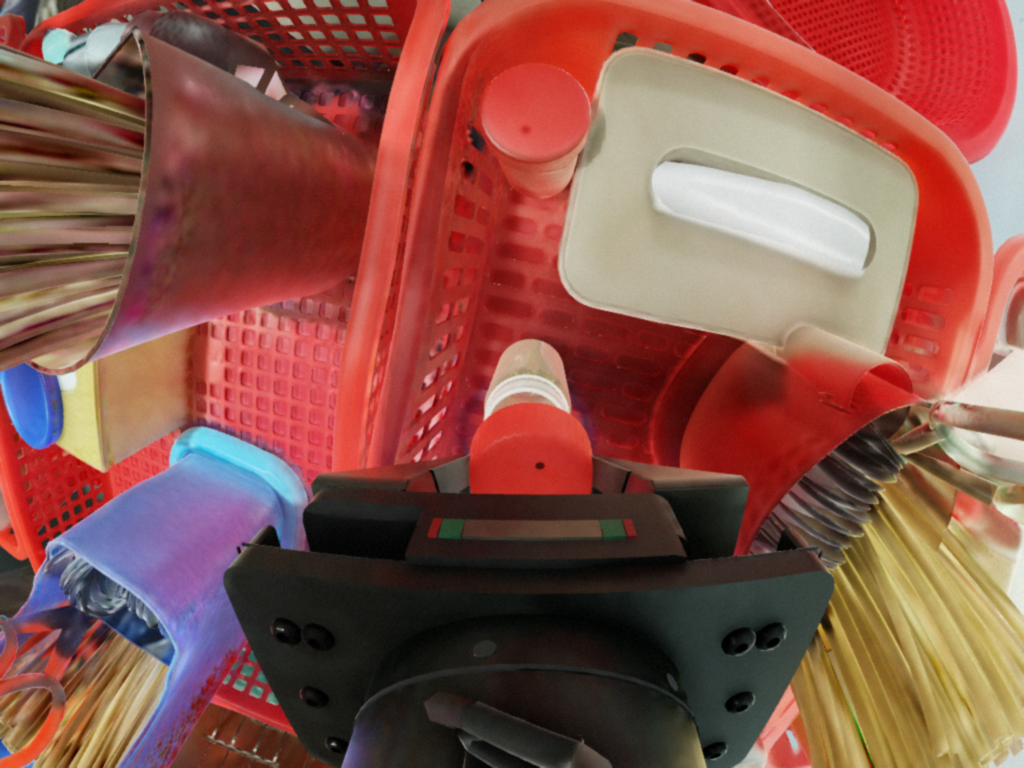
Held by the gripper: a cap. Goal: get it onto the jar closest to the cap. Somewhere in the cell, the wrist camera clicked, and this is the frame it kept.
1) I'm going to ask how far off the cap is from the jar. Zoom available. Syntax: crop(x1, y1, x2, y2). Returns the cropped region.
crop(400, 320, 620, 540)
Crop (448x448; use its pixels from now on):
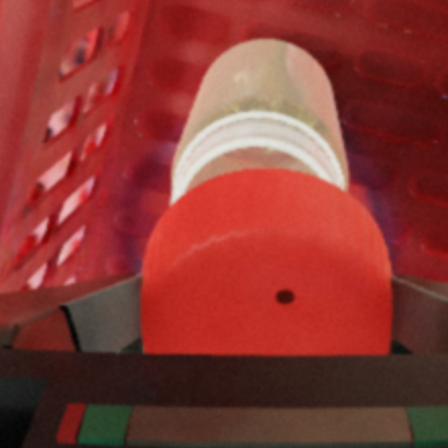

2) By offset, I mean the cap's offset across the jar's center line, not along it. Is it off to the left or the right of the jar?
right

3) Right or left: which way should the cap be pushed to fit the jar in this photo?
It should be pushed to the left.

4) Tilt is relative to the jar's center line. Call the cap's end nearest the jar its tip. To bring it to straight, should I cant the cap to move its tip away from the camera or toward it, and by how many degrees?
Tip away from the camera, 12°

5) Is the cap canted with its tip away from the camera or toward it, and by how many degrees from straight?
Tip toward the camera, 12°

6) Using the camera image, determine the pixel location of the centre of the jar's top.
(256, 221)

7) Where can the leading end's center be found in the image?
(266, 274)

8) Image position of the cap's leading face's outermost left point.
(143, 267)

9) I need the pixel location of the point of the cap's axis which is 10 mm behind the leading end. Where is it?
(266, 309)

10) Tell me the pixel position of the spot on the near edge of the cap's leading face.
(274, 166)

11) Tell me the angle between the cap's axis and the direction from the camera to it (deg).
36

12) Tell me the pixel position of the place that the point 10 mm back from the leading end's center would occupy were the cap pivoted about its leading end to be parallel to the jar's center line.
(265, 298)

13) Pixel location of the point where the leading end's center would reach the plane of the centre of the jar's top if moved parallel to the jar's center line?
(269, 219)
